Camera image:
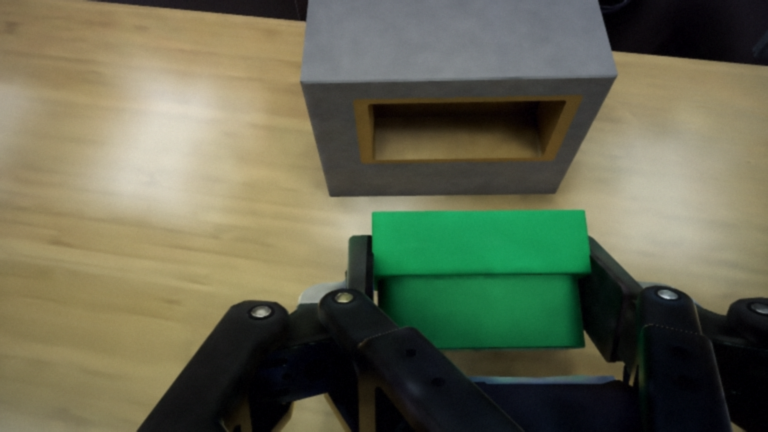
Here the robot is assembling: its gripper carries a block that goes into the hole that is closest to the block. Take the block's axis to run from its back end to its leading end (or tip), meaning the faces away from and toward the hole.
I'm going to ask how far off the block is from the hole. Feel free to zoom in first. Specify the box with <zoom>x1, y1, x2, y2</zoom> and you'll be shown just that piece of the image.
<zoom>310, 42, 700, 432</zoom>
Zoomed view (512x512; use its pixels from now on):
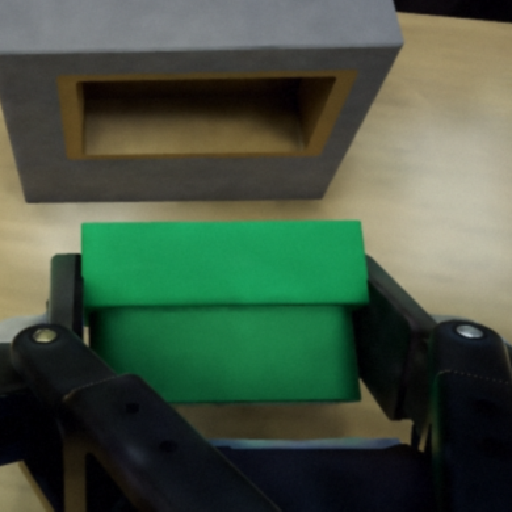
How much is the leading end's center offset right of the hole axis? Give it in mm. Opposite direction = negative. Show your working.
Leading end at (209, 239), hole at (199, 119)
Gap along the axis ≈ 36.4 mm
Pushed straight in, it lands at (200, 119)
Its miss has a component of 1.0 px right
Scale that way ≈ 3.75 px/mm
Offset = 1.0 / 3.75 = 0.3 mm
Answer: 0.3
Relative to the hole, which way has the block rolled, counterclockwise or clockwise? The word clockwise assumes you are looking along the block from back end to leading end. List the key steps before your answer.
Across its leading end, its midline runs from (81, 240) to (337, 238)
Matched to the hole, that would run from (81, 242) to (339, 236)
So it's rolled about 3° clockwise
Answer: clockwise
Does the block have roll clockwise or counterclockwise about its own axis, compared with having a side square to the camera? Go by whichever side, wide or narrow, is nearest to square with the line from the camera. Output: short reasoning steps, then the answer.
Across its leading end, its midline runs from (81, 240) to (337, 238)
Square to the camera, that would run from (83, 247) to (344, 231)
So it's rolled about 11° clockwise
Answer: clockwise
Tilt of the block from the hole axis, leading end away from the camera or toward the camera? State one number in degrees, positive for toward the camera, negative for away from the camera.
11
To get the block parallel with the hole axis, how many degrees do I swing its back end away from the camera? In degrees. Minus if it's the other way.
-11
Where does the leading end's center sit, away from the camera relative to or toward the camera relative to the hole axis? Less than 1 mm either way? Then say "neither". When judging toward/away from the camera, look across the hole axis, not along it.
neither
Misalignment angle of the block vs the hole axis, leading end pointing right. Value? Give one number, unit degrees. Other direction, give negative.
1
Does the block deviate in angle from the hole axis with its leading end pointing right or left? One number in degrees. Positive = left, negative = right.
-1
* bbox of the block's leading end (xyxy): [81, 219, 362, 256]
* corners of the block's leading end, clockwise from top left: (81, 222), (362, 219), (316, 254), (81, 256)
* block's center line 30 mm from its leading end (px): (217, 364)
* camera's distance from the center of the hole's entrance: 18.7 cm
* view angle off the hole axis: 54°
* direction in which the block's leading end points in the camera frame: [-0.01, -0.96, 0.28]
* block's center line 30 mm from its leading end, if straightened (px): (219, 359)
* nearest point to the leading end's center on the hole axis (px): (208, 239)
